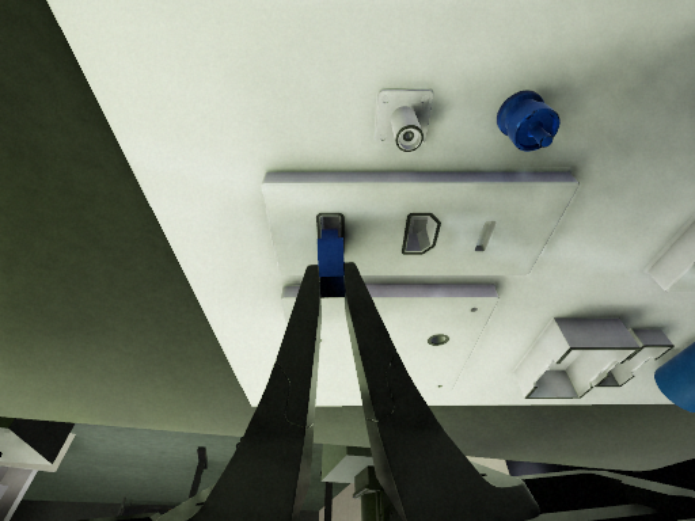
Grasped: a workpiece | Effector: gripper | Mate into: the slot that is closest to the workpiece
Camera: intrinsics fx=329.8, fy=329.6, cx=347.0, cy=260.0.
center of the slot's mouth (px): [331, 235]
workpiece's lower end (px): [329, 247]
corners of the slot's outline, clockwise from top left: [320, 216], [339, 216], [340, 252], [323, 252]
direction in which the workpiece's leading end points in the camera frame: [-0.07, -0.56, 0.82]
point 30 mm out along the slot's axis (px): [328, 291]
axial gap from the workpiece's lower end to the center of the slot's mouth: 3.7 mm
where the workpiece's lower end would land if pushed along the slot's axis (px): [330, 241]
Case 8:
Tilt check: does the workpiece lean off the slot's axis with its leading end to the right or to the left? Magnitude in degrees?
3.2° left
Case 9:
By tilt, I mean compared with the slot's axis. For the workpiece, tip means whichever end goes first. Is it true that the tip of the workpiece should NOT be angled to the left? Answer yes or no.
yes
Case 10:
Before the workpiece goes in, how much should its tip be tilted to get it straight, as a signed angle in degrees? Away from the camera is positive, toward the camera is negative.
-10.5°
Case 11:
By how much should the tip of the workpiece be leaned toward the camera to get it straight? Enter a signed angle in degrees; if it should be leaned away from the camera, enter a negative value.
10.5°
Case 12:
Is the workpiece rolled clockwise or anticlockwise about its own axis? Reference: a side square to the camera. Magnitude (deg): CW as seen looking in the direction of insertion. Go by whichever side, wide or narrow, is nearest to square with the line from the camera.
1.2° clockwise
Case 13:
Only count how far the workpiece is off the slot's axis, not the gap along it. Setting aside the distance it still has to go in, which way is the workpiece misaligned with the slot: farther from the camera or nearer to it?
Farther
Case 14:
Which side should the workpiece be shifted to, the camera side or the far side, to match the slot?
The camera side, 3.5 mm.
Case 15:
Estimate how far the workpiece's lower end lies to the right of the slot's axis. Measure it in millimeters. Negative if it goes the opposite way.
-0.2
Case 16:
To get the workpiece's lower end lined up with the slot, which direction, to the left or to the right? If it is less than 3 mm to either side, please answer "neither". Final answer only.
neither
